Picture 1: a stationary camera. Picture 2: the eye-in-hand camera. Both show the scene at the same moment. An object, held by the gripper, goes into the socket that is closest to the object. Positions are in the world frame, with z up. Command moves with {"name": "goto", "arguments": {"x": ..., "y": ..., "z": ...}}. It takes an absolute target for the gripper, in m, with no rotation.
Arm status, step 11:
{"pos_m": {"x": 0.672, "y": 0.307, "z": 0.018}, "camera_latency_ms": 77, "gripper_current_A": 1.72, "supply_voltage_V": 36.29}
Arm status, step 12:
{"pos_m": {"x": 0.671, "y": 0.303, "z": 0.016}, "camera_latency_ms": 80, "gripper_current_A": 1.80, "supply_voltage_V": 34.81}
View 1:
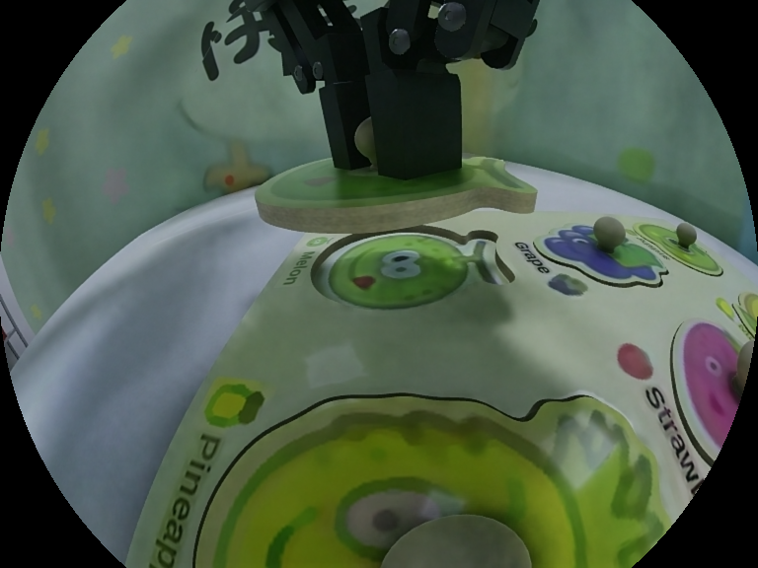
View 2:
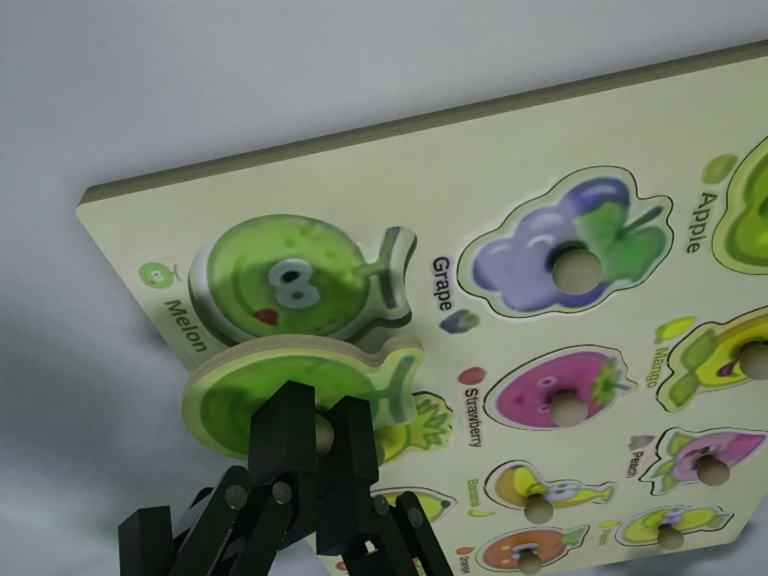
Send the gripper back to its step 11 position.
{"name": "goto", "arguments": {"x": 0.672, "y": 0.307, "z": 0.018}}

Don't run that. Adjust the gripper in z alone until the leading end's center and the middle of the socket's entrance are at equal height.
{"name": "goto", "arguments": {"x": 0.671, "y": 0.303, "z": -0.008}}
